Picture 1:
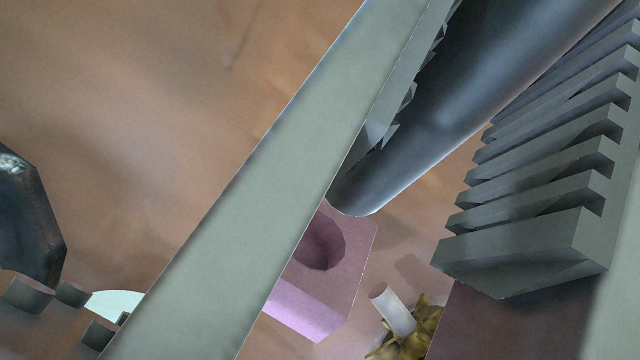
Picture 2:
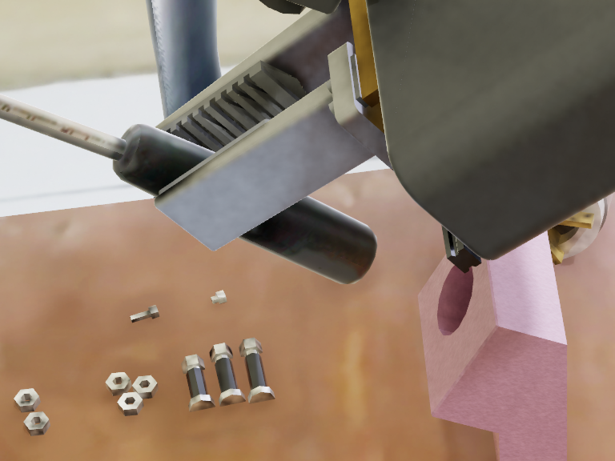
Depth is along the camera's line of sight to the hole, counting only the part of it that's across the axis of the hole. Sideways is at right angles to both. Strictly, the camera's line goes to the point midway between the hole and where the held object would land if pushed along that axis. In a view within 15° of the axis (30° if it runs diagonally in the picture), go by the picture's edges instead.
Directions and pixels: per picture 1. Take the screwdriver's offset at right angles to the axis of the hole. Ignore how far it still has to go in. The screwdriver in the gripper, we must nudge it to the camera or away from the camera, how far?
Away from the camera, 8.8 mm.

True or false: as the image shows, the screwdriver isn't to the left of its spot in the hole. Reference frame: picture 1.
False

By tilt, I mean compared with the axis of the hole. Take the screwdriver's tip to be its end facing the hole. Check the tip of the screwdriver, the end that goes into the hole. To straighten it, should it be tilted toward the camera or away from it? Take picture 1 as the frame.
Toward the camera
